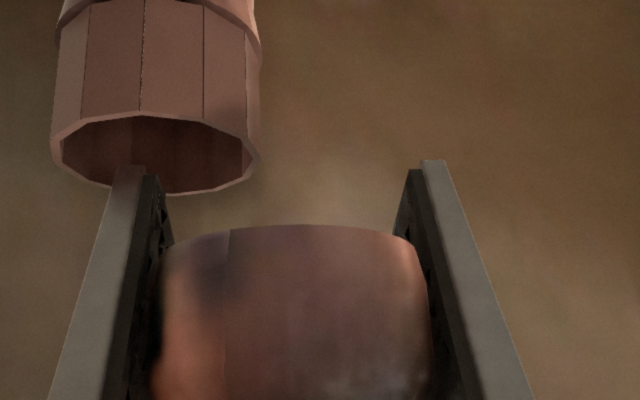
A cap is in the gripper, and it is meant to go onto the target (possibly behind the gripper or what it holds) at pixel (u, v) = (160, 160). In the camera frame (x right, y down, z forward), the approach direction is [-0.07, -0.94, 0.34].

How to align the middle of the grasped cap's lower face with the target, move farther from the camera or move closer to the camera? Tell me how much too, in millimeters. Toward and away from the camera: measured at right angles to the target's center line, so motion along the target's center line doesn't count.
farther, 7.8 mm
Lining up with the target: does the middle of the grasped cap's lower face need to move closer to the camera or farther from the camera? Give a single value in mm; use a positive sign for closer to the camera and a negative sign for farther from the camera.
-7.8
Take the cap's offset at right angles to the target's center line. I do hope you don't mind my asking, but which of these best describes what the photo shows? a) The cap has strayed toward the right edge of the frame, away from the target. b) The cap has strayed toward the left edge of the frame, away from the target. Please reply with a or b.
a
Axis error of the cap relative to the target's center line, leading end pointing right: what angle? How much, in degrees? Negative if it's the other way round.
+1
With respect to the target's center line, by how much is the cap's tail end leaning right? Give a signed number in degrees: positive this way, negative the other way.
-1
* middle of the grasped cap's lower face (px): (289, 262)
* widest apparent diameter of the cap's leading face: 261 px
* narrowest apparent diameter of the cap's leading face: 63 px
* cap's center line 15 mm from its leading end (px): (291, 364)
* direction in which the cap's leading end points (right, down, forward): [-0.04, -0.94, 0.34]
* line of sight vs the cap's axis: 76°
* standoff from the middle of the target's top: 20.4 mm
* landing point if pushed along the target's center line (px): (283, 142)
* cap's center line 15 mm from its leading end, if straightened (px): (294, 364)
